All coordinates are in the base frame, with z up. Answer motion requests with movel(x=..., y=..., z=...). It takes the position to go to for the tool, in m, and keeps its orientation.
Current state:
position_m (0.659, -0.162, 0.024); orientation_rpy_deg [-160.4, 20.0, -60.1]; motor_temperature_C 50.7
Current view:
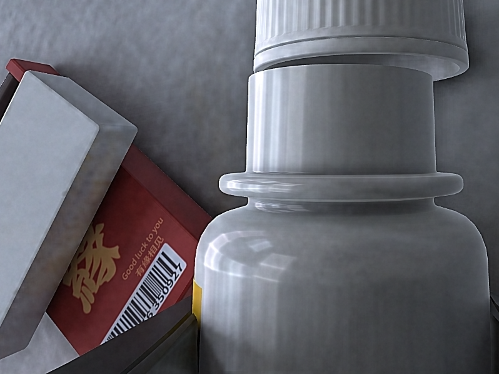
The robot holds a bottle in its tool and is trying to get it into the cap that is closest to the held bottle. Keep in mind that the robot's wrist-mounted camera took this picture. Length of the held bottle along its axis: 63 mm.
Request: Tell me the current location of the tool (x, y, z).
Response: (0.659, -0.162, 0.024)

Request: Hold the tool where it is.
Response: movel(x=0.659, y=-0.162, z=0.024)
